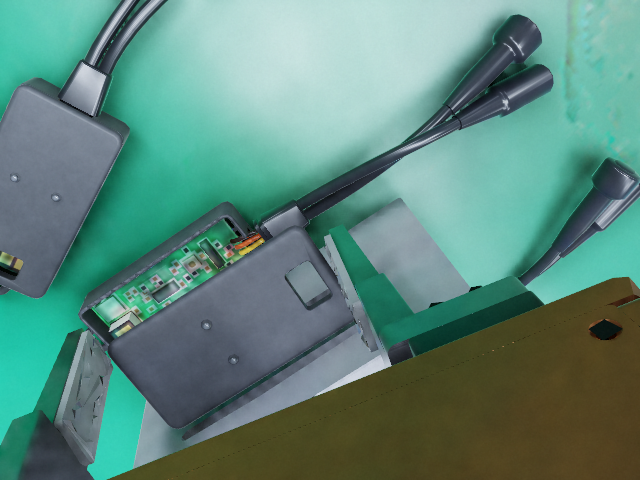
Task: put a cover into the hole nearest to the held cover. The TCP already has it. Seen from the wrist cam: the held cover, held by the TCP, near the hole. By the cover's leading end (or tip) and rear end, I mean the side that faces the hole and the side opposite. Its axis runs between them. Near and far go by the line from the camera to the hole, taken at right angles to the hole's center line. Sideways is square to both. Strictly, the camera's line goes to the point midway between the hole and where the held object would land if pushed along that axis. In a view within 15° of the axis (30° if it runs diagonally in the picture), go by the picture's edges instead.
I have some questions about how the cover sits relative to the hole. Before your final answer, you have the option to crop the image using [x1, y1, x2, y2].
[80, 160, 400, 480]
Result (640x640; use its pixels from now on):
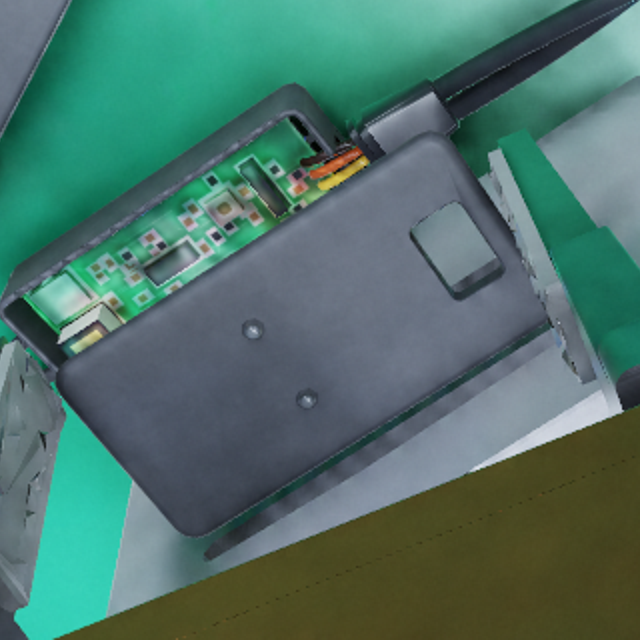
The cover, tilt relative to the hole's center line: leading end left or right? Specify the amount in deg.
3° left
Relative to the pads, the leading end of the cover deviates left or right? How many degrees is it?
12° right
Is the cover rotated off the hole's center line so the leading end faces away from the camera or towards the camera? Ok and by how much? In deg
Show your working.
Leading end at [375, 430]
30 mm back along its center line: [259, 278]
If it were straight, that would be at [253, 291]
The difference has a component of 7.4 px away from the camera
At about 2.58 px/mm, that's 7.4 / 2.58 = 2.9 mm
Its rear end leans asin(2.9 / 30) = 6° that way, so its leading end points towards the camera
So: 6° towards
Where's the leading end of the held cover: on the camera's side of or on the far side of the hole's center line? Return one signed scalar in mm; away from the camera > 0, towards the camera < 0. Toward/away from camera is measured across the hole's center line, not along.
0.5
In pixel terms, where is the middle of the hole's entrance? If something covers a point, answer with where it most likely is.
[387, 443]
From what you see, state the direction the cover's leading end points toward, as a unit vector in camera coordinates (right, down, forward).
[0.53, 0.79, 0.30]
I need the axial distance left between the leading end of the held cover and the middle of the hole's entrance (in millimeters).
2.7
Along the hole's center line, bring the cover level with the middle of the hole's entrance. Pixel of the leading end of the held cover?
[385, 442]
